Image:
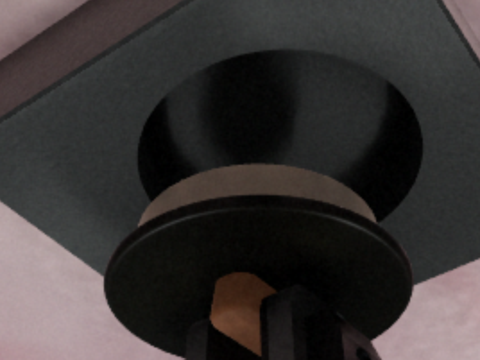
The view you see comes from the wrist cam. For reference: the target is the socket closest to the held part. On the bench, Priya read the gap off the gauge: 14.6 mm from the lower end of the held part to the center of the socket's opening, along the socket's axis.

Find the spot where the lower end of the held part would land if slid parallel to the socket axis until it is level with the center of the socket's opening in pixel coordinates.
[254, 187]

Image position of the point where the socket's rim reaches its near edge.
[274, 49]

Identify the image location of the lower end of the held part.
[257, 239]

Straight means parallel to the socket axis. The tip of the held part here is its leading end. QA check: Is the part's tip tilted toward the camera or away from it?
The tip is tilted 5° toward the camera.

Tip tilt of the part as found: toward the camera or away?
As found, the tip is tilted 5° toward the camera.

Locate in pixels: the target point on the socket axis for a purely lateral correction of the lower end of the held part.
[284, 216]

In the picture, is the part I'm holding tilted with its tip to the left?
No

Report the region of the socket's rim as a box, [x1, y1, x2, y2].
[138, 49, 422, 255]

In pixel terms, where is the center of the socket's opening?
[280, 165]

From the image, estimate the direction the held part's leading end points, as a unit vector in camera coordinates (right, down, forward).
[0.00, -0.70, 0.71]

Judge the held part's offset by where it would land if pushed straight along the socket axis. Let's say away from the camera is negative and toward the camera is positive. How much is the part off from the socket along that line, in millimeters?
-6.5 mm

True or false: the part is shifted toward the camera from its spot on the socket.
False

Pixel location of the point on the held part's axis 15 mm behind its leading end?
[258, 305]

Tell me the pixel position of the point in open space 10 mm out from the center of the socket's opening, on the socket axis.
[283, 199]

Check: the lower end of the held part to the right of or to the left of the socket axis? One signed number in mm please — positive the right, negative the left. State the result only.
-5.8

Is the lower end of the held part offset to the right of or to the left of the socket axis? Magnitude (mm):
5.8 mm left

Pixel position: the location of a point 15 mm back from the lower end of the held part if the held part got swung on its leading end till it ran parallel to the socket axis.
[260, 301]

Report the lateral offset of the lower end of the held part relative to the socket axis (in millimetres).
8.7
